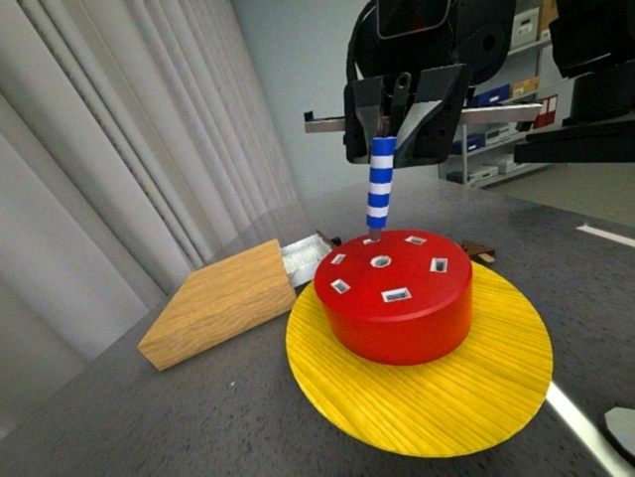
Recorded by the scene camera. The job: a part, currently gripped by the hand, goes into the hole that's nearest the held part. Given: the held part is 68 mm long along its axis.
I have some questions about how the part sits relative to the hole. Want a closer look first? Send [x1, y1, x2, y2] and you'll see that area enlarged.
[310, 190, 410, 290]
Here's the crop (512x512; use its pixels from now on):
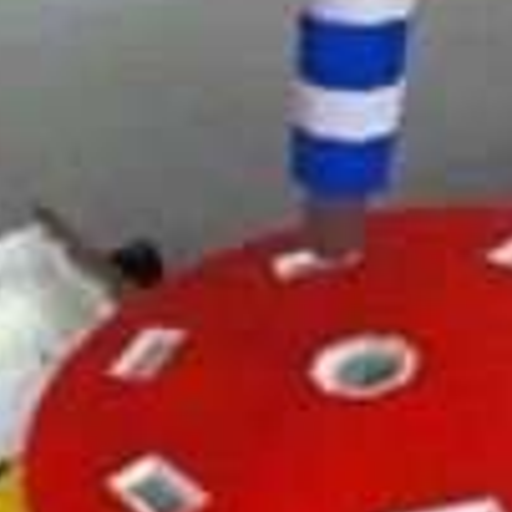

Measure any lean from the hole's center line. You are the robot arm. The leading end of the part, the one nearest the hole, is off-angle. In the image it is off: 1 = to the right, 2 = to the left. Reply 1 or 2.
2

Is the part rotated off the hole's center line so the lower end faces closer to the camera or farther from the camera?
Farther

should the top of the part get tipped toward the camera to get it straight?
no

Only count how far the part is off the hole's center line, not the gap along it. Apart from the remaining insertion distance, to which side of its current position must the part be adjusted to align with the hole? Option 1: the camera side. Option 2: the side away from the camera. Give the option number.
2

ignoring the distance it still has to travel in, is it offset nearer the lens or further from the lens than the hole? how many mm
nearer the lens, 2.6 mm
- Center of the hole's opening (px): (362, 364)
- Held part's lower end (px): (331, 251)
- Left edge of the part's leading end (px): (306, 251)
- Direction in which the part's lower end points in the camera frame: [0.06, 0.86, 0.50]
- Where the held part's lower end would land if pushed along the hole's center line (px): (358, 375)
